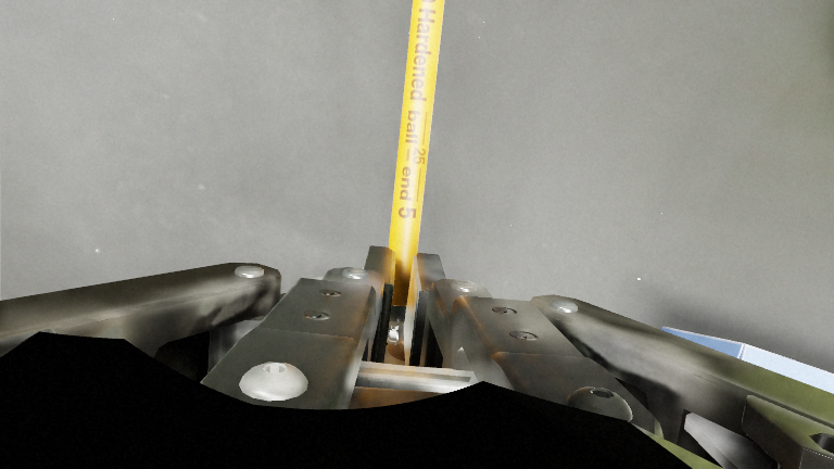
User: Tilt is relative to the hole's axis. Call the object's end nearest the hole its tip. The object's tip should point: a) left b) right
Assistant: a
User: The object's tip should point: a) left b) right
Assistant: a
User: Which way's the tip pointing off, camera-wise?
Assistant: Toward the camera.
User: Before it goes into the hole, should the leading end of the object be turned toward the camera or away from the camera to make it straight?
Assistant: away
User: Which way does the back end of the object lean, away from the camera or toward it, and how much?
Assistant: Away from the camera, 11 degrees.
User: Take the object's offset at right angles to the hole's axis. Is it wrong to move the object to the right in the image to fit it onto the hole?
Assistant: No
